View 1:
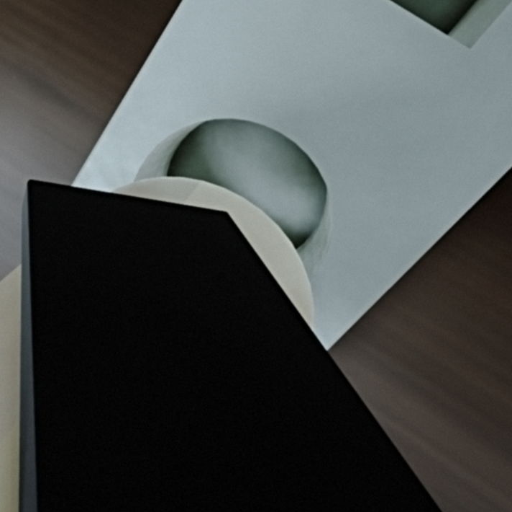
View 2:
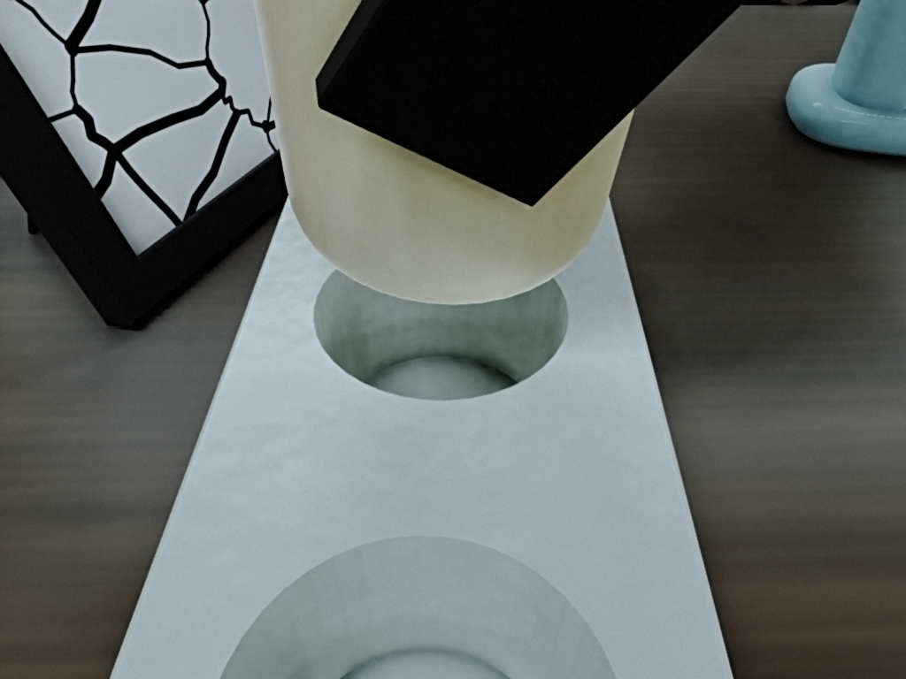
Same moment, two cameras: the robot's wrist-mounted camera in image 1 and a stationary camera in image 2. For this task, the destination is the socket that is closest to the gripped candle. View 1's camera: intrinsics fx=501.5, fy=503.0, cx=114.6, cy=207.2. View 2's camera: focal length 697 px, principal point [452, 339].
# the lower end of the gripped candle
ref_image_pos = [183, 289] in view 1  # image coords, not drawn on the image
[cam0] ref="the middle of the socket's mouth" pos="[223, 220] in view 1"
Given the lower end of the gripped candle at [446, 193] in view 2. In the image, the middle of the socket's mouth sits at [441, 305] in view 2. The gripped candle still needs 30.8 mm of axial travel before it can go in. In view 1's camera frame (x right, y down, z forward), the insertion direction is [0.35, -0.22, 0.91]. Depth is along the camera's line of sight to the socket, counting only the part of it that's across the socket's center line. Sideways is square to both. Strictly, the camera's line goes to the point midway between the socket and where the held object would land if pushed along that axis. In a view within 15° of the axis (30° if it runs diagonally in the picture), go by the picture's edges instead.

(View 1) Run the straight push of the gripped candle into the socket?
No. Swing the gripped candle's back end 9.7° towards the camera, pivoting on its leading end. Move the gripped candle 7.7 mm towards the camera. Then guide it straight in.
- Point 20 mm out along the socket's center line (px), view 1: [209, 242]
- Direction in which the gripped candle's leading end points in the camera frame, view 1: [0.40, -0.37, 0.84]
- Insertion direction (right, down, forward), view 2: [-0.01, 0.73, 0.68]
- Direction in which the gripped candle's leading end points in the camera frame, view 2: [-0.05, 0.60, 0.80]
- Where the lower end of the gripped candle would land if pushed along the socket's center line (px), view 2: [445, 331]
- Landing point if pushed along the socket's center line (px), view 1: [209, 245]

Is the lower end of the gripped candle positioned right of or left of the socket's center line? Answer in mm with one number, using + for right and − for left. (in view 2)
0.9

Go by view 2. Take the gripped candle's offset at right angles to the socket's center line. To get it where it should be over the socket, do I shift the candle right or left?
left
